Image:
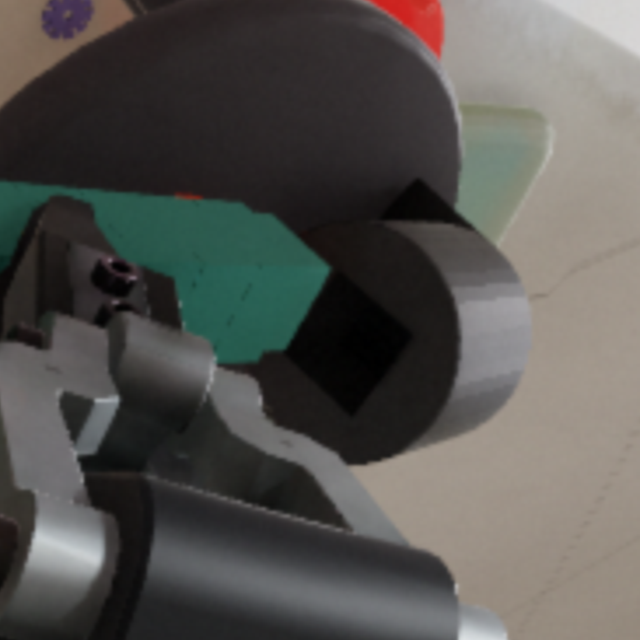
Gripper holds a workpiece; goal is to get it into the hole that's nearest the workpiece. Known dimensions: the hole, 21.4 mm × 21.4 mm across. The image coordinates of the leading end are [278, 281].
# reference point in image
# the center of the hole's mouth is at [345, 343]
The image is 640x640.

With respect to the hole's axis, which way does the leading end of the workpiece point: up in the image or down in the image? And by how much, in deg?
2 degrees down
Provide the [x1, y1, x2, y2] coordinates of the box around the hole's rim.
[281, 269, 413, 418]
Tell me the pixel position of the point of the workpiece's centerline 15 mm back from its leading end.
[221, 280]
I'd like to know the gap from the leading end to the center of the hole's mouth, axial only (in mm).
26.0
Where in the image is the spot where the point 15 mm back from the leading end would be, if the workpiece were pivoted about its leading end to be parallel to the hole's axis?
[233, 282]
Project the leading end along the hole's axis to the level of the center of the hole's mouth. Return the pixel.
[345, 279]
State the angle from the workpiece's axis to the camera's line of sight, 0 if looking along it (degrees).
42
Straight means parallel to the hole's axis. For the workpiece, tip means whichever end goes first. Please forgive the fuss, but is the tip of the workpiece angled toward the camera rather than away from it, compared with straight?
Yes
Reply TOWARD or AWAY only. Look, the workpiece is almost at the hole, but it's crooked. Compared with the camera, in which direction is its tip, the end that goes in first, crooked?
TOWARD
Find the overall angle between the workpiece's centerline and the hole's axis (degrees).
11
